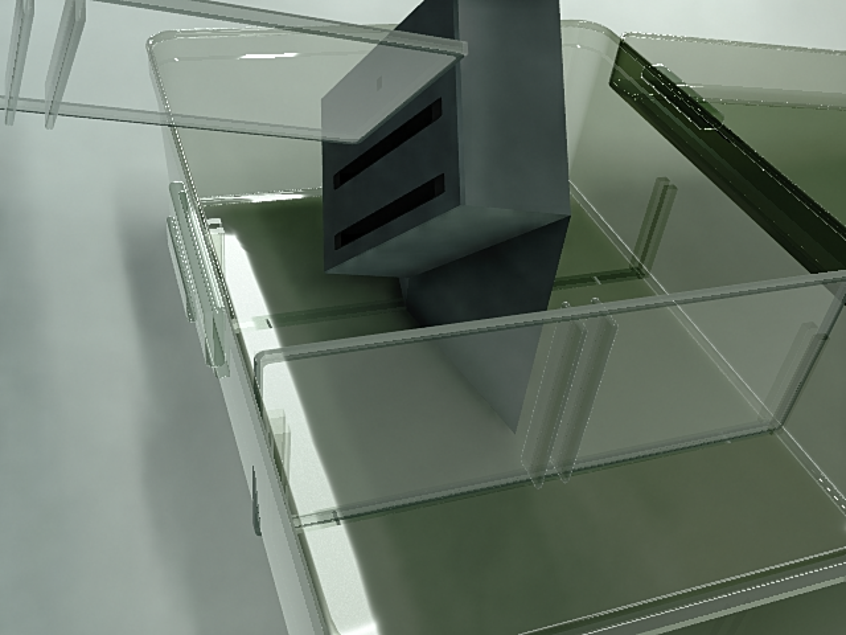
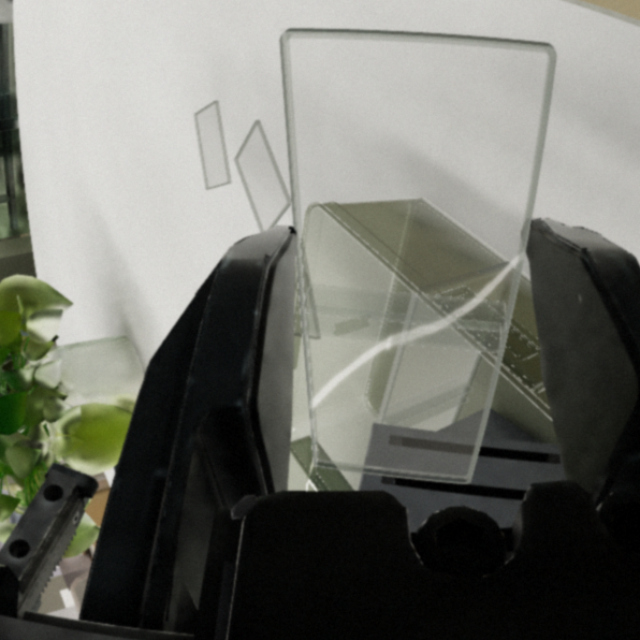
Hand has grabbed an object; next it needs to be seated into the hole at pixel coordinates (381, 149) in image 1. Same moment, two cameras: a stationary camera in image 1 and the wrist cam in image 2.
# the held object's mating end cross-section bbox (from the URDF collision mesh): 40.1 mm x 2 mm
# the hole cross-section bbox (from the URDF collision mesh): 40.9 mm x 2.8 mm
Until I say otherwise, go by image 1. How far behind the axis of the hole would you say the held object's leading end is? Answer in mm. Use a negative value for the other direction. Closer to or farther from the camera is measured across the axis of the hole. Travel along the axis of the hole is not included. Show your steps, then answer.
Image 1: leading end at [406, 99], hole at [381, 149]
Image 2: leading end at [391, 473], hole at [472, 489]
Let g be the gap along the axis, d the offset away from image 1's camera, and s the offset downward in image 1
s ≈ -8.8 mm
In image 1 it looks -3.1 mm out along the axis: 0.92 g + 0.4 d + 0.01 s = -3.1
In image 2 it looks -20.7 mm across the axis (right is positive): 0.98 d + 0.18 s = -20.7
Solving: g = 5.2 mm, d = -19.5 mm
=> -19.5
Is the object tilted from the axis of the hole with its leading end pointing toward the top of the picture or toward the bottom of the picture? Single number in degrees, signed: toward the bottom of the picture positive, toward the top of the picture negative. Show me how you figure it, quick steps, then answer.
Leading end at [406, 99]
50 mm back along its center line: [76, 57]
If it were straight, that would be at [75, 49]
The difference has a component of 8.2 px toward the bottom of the picture
At about 7.56 px/mm, that's 8.2 / 7.56 = 1.1 mm
Its rear end leans asin(1.1 / 50) = 1° that way, so its leading end points toward the top of the picture
=> -1
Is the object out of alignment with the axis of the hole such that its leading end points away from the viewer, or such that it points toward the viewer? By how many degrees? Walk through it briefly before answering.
If it were straight, the object would be seen about 66° from end-on
It's seen about 65° from end-on
Its rear end leans 66 - 65 = 1° toward the viewer, so its leading end points away from the viewer
=> Away, 1 deg
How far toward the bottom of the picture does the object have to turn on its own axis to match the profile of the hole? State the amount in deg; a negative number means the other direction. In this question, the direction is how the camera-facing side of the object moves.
2
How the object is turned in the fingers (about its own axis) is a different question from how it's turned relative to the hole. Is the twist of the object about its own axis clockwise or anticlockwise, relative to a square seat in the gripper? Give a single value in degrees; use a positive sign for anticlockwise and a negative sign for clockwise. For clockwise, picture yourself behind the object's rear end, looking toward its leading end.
-9
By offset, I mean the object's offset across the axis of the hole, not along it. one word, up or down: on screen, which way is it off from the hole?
up
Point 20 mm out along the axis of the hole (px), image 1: [275, 136]
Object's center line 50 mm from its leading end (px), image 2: [402, 335]
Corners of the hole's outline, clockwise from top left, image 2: [395, 475], [548, 492], [548, 502], [393, 484]
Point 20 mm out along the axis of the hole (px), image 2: [484, 448]
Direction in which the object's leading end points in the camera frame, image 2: [0.04, 0.79, 0.61]
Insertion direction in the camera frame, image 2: [0.04, 0.77, 0.63]
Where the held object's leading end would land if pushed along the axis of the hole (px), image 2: [390, 483]
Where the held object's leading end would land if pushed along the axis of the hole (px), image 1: [434, 103]
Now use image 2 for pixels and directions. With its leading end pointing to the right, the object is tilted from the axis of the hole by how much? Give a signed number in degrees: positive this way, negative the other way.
0
